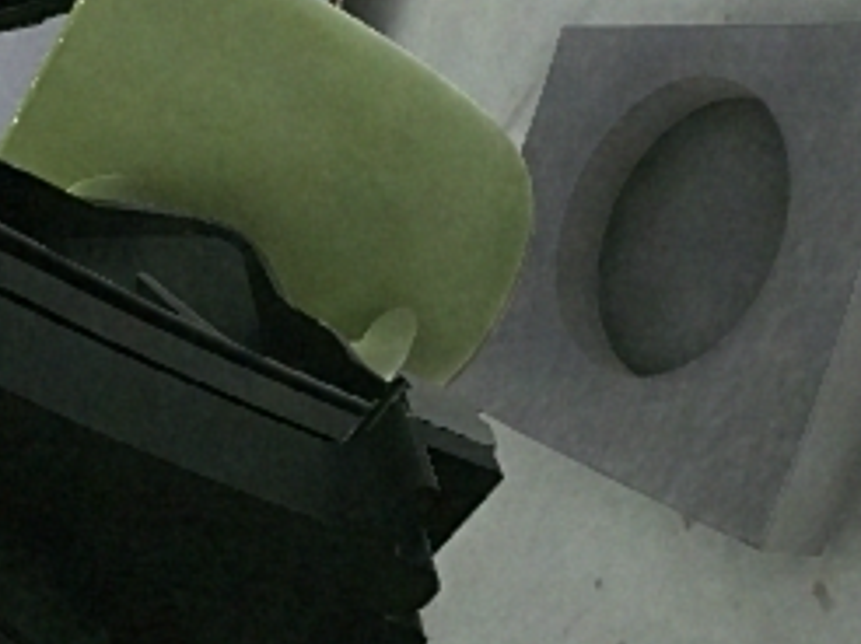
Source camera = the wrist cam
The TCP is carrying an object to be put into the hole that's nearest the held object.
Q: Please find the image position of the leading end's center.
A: (462, 287)

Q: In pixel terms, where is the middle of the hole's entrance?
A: (663, 223)

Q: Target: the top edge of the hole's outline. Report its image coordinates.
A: (715, 75)

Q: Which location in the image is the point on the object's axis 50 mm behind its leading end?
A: (265, 189)

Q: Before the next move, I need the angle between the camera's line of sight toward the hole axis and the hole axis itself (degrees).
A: 45.2 deg

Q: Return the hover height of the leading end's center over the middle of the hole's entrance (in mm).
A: 42.1 mm

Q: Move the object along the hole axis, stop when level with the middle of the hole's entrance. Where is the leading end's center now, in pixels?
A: (592, 330)

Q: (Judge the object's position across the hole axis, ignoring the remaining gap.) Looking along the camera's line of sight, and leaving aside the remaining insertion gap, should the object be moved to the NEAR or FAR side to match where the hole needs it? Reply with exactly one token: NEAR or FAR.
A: NEAR

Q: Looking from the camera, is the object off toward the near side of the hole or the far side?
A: Far side

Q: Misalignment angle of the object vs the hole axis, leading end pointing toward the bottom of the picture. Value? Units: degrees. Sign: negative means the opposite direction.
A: 5.3

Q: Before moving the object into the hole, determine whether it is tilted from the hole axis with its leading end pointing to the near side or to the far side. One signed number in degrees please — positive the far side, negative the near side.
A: -14.6
